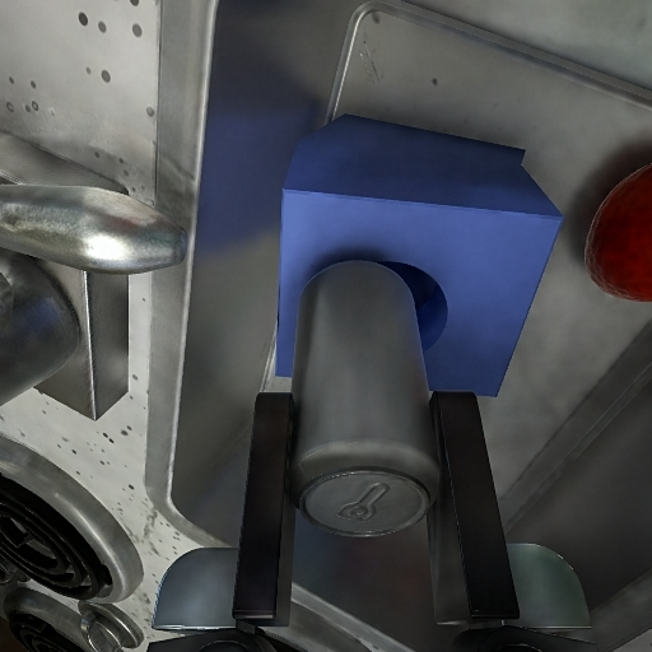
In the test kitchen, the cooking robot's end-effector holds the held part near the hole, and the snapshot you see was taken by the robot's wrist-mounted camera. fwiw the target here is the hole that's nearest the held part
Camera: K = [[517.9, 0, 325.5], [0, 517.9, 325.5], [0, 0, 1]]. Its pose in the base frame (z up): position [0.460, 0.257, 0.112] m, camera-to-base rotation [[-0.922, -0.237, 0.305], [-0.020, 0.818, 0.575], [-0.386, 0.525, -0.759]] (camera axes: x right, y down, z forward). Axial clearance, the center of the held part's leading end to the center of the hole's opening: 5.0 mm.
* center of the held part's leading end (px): (355, 304)
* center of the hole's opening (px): (384, 316)
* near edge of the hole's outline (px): (383, 261)
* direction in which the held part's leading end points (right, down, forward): [0.02, -0.68, 0.74]
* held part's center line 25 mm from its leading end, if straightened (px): (356, 368)
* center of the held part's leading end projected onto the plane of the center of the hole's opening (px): (355, 293)

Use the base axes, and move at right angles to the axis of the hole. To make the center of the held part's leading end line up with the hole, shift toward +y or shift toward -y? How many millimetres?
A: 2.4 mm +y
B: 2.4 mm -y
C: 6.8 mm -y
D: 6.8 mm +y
D

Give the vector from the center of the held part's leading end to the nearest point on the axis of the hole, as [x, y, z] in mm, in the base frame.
[-7.6, 6.8, -2.8]

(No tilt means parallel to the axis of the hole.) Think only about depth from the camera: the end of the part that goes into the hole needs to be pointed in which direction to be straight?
Away from the camera

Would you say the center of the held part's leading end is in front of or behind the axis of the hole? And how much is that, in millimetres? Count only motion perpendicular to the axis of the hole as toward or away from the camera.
7.6 mm in front

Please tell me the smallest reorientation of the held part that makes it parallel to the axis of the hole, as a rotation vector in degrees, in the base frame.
[7, 2, 3]
